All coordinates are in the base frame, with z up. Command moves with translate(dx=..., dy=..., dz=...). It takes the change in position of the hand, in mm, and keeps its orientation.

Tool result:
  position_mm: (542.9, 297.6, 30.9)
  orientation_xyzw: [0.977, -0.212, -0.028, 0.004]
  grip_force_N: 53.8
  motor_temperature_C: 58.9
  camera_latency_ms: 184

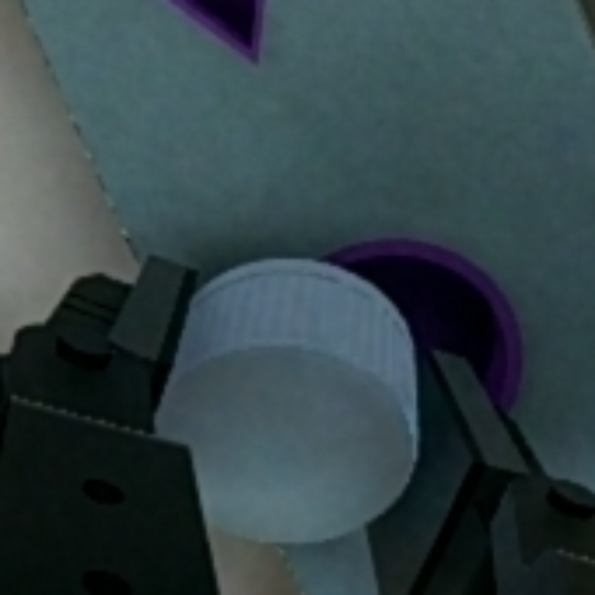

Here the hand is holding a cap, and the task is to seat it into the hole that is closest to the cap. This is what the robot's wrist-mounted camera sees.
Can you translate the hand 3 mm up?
translate(dx=0.0, dy=0.0, dz=3.0)
